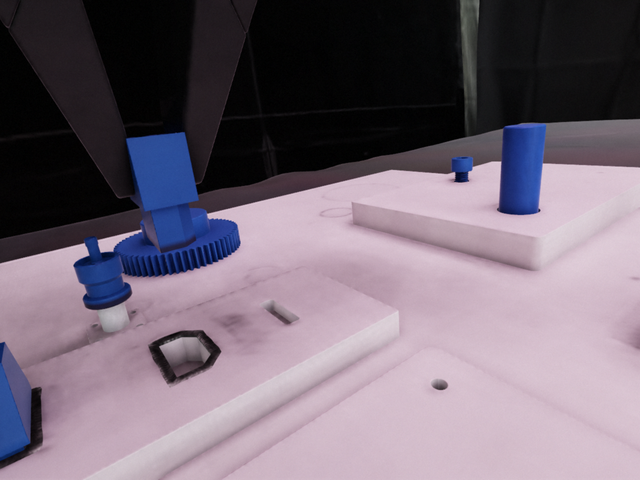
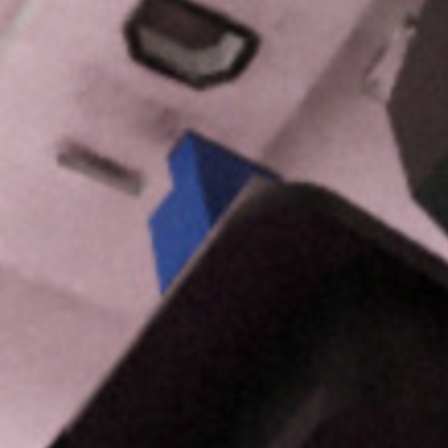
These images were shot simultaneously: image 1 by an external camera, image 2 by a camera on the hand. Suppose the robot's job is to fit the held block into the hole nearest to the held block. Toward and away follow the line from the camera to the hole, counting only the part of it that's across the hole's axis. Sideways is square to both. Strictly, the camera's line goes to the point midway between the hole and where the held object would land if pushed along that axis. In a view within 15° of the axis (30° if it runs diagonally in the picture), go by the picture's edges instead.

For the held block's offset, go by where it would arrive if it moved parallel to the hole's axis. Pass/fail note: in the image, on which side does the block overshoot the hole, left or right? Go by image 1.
Right
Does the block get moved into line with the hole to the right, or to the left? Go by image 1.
left
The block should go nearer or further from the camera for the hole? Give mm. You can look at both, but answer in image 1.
Nearer, 4.5 mm.
